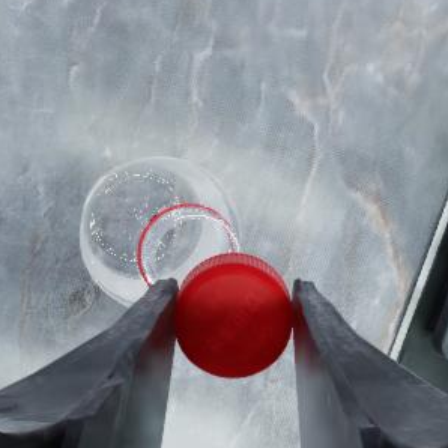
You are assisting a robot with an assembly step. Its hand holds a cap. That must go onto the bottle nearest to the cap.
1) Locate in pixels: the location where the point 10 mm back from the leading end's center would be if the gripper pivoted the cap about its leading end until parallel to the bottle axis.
(243, 318)

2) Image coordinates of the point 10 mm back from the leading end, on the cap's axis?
(233, 322)

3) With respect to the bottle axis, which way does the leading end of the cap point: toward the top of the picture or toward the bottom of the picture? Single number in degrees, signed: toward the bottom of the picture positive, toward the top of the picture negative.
-4

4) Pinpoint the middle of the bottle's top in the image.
(195, 259)

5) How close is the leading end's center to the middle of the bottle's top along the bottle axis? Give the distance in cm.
Can't tell exactly when looking along the axis: roughly 0.4 to 2 cm. A look from the side would help.

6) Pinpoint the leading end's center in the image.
(233, 309)

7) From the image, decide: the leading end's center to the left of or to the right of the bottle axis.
right

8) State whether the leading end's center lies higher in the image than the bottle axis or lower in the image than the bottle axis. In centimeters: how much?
lower, 1.1 cm

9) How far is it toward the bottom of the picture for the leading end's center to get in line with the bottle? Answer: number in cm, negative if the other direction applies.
-1.1

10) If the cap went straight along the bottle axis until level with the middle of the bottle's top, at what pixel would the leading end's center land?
(223, 300)

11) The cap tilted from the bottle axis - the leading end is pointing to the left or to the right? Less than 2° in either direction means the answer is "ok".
right

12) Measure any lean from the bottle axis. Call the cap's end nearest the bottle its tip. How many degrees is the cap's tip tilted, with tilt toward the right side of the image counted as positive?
14°

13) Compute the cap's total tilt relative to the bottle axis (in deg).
15°
